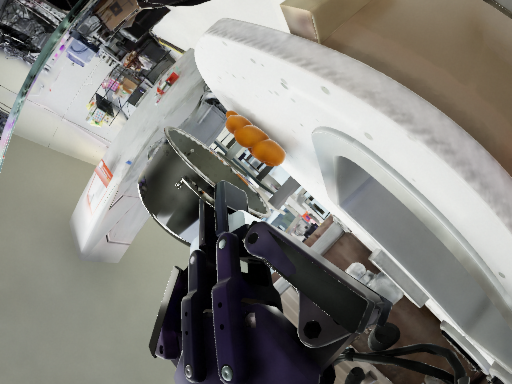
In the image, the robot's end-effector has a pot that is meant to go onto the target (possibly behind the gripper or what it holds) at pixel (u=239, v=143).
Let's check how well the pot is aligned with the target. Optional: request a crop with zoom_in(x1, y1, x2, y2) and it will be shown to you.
zoom_in(130, 100, 270, 240)
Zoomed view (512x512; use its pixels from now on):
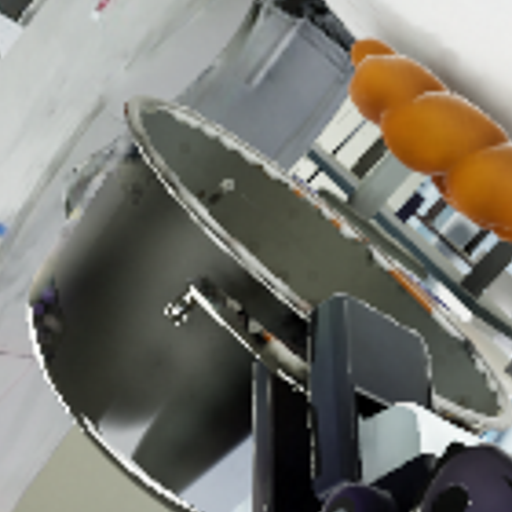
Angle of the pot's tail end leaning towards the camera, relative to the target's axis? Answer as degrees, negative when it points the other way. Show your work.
If it were straight, the pot would be seen about 97° from end-on
It's seen about 100° from end-on
Its tail end leans 100 - 97 = 3° further from the camera, so its leading end points nearer to the camera
Answer: -3
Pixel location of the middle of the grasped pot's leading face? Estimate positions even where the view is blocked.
(331, 249)
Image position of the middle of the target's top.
(402, 160)
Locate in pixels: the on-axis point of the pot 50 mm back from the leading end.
(218, 386)
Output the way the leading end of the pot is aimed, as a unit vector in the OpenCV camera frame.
[0.66, -0.73, -0.15]
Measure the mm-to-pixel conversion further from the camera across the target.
0.1
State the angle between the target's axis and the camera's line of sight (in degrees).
89 deg
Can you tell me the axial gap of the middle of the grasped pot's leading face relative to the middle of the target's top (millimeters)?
29.8 mm
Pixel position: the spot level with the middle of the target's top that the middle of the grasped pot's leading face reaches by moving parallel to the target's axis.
(406, 164)
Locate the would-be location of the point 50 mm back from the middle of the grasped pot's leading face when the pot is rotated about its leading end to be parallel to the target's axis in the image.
(215, 387)
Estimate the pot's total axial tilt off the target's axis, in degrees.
3 deg
